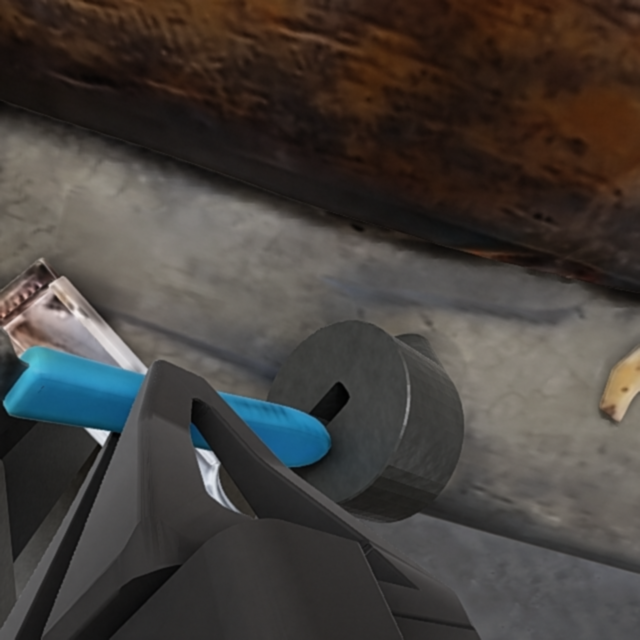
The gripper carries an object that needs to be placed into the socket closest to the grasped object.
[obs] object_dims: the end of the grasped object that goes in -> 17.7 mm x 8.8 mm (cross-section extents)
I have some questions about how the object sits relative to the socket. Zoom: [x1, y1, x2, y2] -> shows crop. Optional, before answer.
[190, 320, 420, 550]
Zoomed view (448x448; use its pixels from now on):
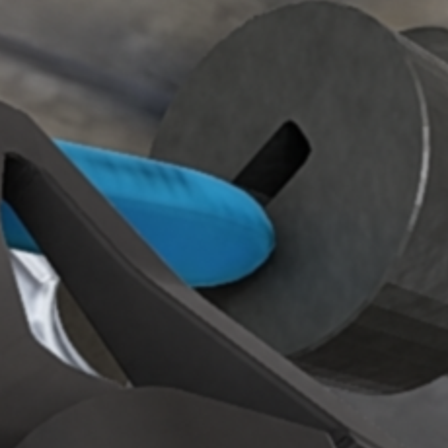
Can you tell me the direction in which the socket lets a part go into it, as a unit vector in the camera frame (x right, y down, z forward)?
[0.65, 0.37, 0.66]
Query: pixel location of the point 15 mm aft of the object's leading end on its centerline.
(198,233)
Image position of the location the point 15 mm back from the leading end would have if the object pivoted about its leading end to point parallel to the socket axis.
(192,223)
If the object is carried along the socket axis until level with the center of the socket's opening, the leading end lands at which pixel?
(259,246)
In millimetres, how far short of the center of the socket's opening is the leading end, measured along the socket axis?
1.2 mm
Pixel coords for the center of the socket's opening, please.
(268,171)
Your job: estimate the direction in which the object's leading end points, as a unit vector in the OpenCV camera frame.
[0.58, 0.29, 0.76]
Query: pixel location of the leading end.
(254,245)
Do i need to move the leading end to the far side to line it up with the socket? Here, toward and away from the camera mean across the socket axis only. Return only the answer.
Yes
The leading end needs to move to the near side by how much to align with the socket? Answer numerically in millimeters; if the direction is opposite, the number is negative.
-4.2
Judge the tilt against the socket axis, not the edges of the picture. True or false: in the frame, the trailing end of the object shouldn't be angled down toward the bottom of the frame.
True
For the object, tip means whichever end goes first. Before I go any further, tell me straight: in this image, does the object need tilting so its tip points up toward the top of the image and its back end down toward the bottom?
No
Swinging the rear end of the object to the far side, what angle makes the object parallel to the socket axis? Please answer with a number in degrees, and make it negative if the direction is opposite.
7
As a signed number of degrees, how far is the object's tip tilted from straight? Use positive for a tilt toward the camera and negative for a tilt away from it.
-7°
